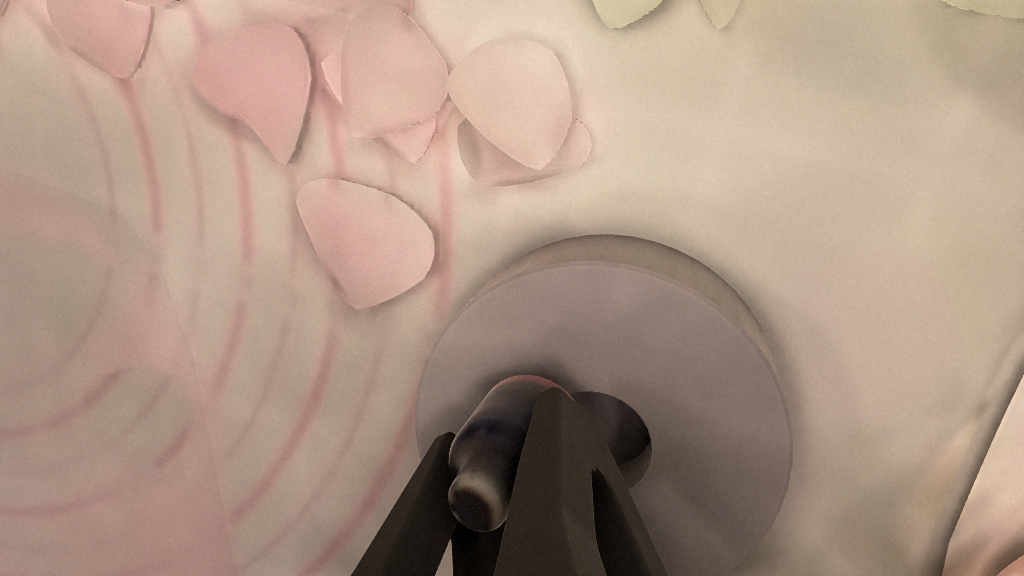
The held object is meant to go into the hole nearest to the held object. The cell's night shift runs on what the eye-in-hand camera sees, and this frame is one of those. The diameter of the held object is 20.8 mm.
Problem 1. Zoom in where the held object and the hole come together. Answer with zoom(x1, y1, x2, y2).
zoom(320, 180, 700, 560)
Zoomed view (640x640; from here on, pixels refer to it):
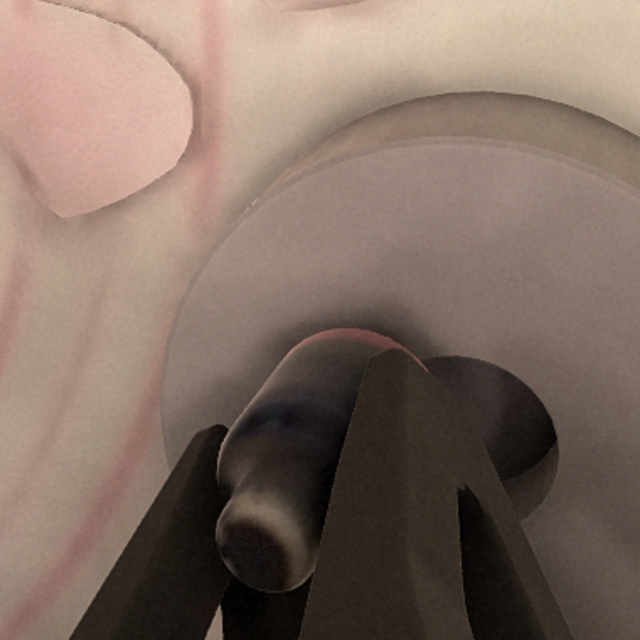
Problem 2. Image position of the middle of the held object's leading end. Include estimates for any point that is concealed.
[357, 414]
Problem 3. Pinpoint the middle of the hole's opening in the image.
[458, 447]
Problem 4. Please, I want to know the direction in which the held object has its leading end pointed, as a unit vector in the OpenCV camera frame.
[0.30, -0.21, 0.93]
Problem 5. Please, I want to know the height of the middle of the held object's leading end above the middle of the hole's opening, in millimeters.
3.9 mm
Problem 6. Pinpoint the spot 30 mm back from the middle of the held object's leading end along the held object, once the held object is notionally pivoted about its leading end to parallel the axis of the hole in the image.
[289, 561]
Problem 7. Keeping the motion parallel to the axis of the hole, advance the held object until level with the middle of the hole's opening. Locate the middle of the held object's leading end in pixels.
[364, 399]
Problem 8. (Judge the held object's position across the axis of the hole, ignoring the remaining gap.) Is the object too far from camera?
No
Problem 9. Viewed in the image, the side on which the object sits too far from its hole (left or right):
Left
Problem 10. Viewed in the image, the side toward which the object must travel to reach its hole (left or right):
Right
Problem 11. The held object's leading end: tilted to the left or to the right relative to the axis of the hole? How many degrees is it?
right, 4.9°
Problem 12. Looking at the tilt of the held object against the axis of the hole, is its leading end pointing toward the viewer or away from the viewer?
away
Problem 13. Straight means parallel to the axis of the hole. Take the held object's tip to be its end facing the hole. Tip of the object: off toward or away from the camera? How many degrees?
Away, 1.5°
